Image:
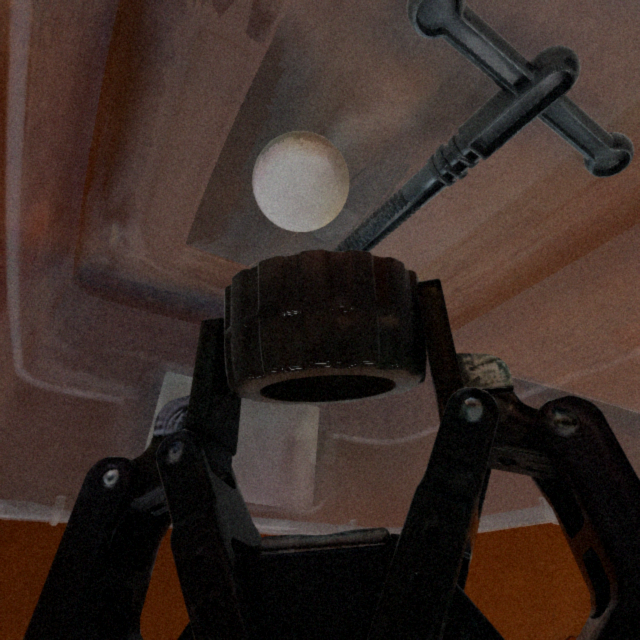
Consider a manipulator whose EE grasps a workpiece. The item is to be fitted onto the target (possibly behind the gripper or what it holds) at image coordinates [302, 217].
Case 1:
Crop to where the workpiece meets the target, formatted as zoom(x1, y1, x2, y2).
zoom(160, 110, 470, 420)
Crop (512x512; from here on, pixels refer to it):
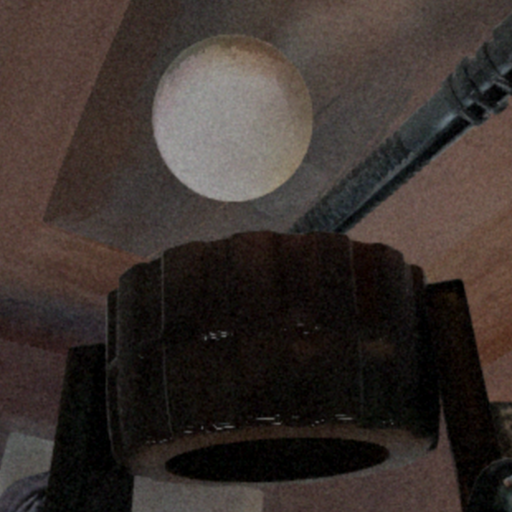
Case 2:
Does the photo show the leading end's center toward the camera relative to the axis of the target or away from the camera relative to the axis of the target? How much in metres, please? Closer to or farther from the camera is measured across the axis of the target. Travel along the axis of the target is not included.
0.0000 m
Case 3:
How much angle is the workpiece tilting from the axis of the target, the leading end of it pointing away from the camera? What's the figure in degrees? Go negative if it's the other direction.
-14
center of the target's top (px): (234, 176)
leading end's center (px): (267, 300)
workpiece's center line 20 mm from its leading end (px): (273, 400)
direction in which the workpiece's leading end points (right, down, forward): [-0.05, -0.94, 0.33]
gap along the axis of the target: 0.0337 m
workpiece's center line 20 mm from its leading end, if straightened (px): (272, 390)
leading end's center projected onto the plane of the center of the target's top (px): (260, 175)
